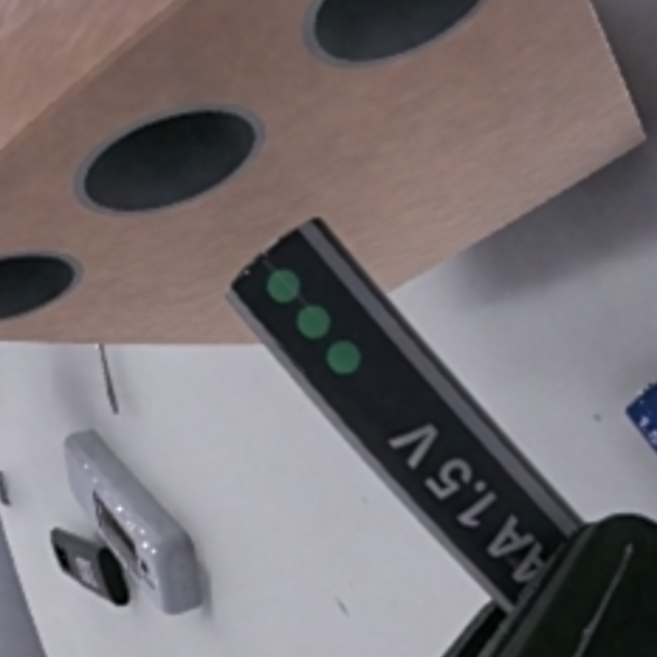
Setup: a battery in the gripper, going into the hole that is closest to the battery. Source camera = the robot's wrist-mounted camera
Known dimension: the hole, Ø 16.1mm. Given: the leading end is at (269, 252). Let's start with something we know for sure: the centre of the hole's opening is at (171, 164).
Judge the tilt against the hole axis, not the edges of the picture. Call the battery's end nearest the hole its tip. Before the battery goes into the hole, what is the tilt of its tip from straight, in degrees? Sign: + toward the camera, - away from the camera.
+11°

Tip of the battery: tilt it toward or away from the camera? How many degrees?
Away, 11°

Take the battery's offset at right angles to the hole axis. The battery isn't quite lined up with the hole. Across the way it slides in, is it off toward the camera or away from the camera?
toward

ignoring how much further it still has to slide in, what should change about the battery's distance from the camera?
make it farther

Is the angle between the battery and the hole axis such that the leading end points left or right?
Left
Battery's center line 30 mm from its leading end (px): (504, 523)
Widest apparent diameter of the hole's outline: 180 px
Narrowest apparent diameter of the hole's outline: 85 px
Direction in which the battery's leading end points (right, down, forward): [-0.65, -0.75, 0.12]
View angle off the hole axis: 62 deg
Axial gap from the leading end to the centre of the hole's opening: 11.5 mm
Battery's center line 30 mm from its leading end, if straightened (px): (424, 595)
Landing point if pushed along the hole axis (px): (222, 137)
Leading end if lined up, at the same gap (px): (213, 280)
